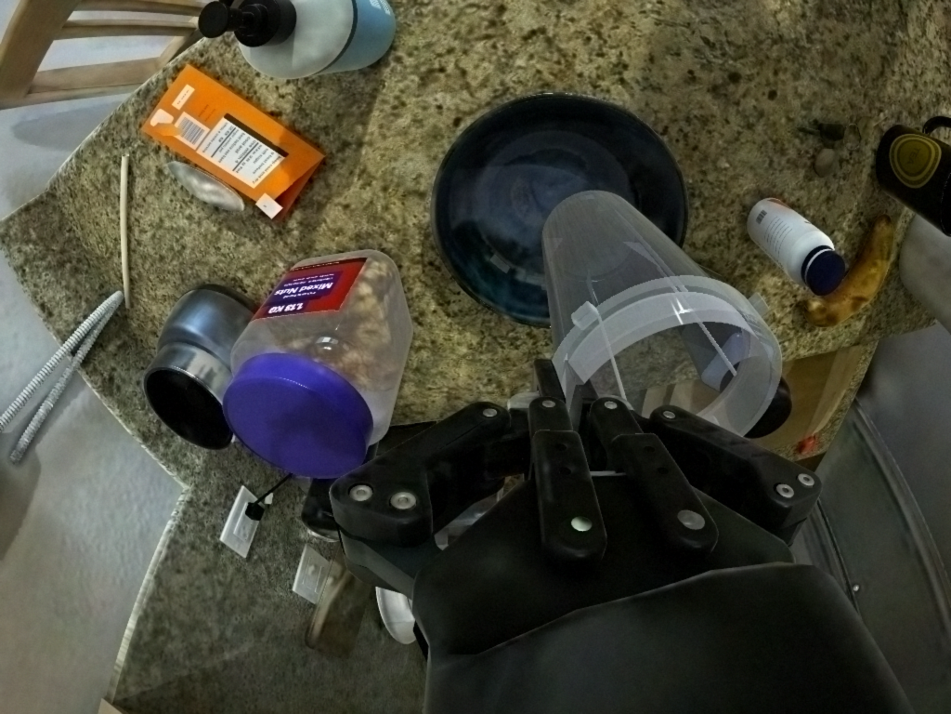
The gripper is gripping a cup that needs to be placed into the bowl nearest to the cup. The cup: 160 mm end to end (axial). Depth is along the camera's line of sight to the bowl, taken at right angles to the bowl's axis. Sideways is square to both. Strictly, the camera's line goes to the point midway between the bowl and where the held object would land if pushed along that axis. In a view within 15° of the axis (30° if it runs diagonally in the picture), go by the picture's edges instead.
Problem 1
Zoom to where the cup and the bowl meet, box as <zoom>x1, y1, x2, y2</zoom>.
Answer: <zoom>230, 50, 790, 610</zoom>
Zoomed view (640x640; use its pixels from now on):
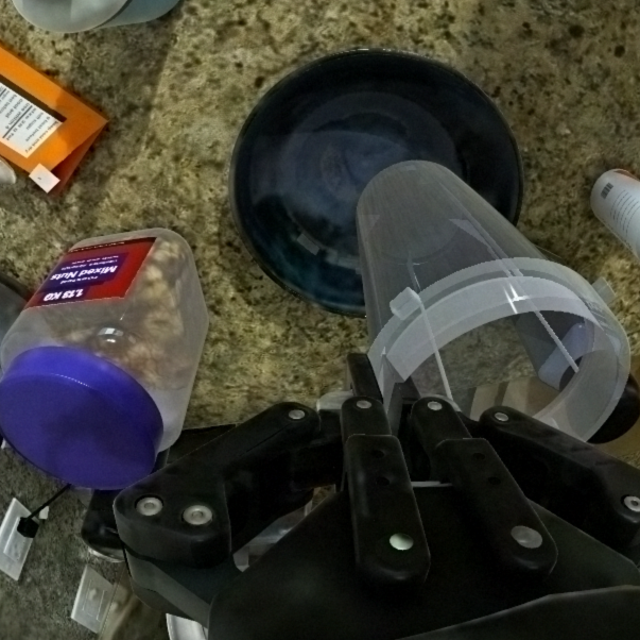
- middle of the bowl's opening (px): (382, 198)
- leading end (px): (413, 214)
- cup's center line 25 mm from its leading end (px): (423, 232)
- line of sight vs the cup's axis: 29°
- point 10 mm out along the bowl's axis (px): (384, 204)
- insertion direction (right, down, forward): [0.05, -0.65, 0.76]
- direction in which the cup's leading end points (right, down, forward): [0.00, -0.66, 0.75]
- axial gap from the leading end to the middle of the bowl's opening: 3.8 mm
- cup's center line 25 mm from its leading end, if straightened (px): (421, 232)
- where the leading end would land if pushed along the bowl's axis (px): (412, 211)
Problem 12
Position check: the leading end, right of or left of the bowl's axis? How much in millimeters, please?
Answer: 13.8 mm right
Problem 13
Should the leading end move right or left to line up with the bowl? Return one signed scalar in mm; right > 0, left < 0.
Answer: -13.8
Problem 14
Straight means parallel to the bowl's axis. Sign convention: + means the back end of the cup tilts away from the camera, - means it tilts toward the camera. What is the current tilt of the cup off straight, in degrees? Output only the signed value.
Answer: +2
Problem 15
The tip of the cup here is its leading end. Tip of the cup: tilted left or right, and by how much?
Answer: Left by 2°
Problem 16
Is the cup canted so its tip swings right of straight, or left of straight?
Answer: Left
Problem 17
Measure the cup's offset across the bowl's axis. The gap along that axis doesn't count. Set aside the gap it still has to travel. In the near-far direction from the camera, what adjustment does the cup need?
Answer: Move it nearer the camera.
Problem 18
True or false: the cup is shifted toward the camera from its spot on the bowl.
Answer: False
